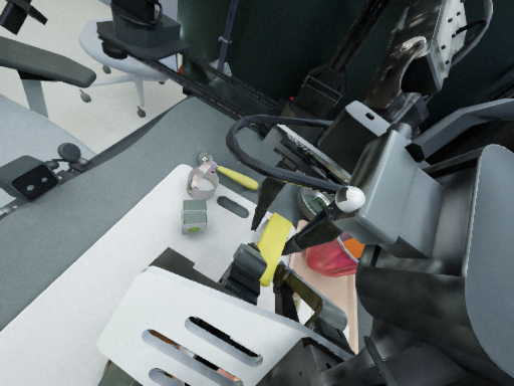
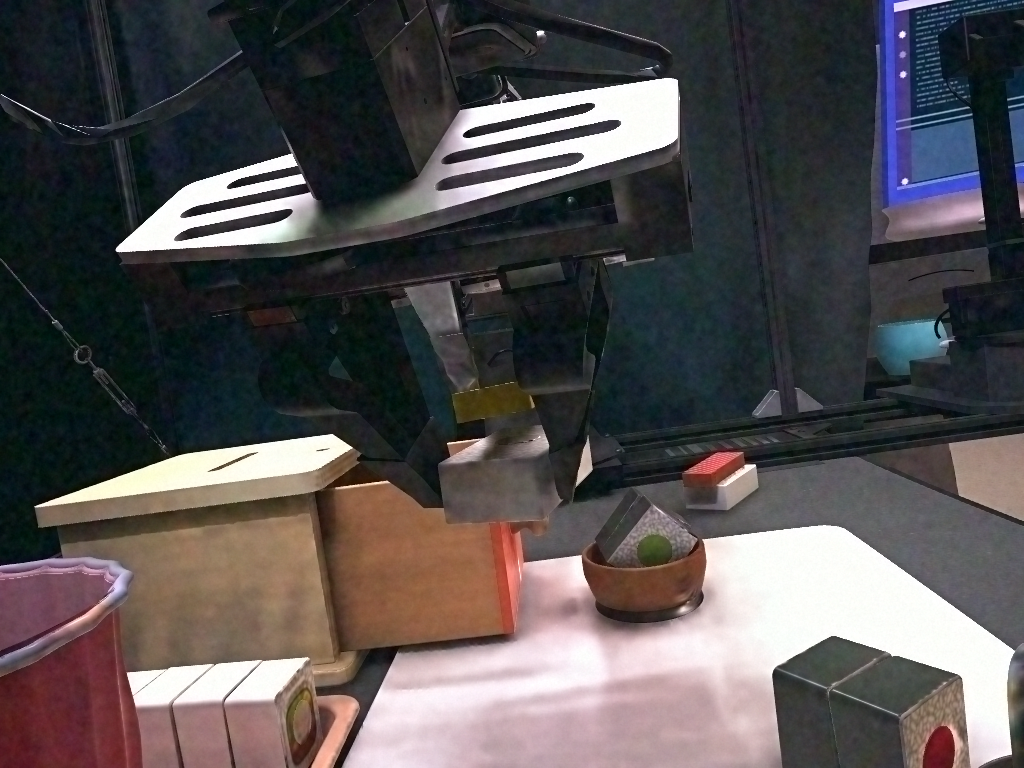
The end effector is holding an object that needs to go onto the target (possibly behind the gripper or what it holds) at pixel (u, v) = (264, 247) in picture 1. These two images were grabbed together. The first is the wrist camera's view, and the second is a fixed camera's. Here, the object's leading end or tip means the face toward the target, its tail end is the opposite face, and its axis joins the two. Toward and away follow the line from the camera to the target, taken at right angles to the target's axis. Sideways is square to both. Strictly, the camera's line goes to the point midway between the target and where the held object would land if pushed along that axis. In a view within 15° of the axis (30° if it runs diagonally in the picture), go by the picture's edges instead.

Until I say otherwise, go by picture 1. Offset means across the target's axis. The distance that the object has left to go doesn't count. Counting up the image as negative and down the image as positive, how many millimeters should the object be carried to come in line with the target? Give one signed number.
-2.9 mm
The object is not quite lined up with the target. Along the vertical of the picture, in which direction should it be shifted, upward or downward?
Upward
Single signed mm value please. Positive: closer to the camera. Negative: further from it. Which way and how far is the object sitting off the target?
2.2
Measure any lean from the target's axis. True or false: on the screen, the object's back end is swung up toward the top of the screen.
False
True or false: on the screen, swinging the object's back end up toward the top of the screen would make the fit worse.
False
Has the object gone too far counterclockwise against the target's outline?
Yes
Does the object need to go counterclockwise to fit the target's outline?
No
